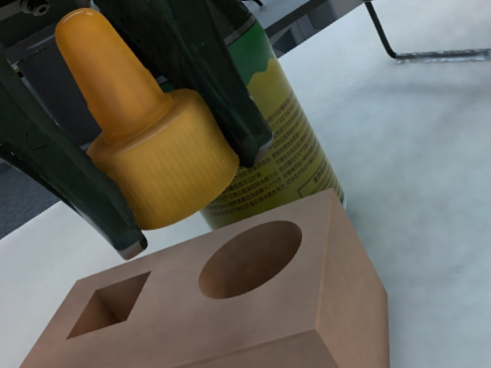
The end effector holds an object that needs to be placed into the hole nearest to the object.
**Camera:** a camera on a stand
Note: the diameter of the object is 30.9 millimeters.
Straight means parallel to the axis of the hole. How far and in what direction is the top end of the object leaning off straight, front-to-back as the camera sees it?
4° toward the camera

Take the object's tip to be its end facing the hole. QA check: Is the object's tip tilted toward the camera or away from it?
The tip is tilted 4° away from the camera.

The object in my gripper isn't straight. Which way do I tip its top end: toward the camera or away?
Away from the camera.

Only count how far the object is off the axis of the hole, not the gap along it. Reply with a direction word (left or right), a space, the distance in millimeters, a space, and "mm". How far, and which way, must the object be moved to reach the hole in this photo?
right 4.8 mm

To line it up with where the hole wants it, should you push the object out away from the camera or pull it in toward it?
Push out

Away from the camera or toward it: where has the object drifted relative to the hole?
Toward it

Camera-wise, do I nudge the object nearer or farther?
farther
